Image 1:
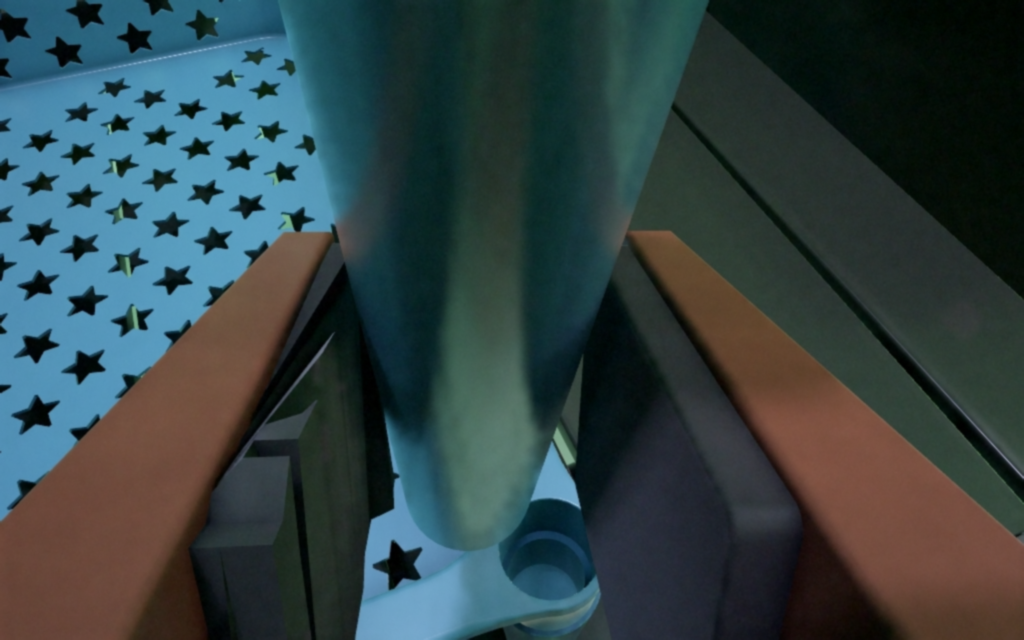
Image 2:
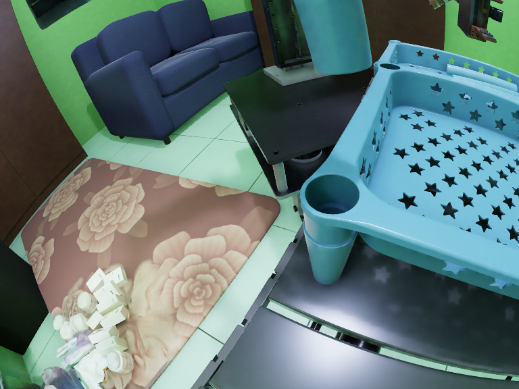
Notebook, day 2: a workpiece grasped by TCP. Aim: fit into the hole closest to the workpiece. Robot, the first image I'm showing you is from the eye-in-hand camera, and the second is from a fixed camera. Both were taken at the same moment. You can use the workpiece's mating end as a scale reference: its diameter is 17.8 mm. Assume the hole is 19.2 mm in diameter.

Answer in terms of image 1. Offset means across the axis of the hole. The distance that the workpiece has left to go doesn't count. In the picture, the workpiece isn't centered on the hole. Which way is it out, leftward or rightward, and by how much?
Leftward, 13.4 mm
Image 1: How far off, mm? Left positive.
13.4 mm
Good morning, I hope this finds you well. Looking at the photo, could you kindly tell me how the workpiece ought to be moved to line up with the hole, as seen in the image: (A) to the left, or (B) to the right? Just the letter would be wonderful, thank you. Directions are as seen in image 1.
B
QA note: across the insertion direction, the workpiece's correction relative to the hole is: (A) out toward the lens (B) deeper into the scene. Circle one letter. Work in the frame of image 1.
B
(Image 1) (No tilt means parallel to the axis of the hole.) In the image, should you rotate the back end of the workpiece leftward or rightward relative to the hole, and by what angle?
Leftward, 4°
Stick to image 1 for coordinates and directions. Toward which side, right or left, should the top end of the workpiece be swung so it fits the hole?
left
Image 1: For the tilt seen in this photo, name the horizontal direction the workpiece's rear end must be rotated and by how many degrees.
Left, 4°
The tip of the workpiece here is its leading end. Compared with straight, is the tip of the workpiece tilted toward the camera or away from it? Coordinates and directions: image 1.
The tip is tilted 6° away from the camera.
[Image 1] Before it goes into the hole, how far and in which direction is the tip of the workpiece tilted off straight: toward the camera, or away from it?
6° away from the camera
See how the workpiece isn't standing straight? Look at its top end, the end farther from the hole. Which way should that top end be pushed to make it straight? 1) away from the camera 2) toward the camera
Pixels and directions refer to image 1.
1
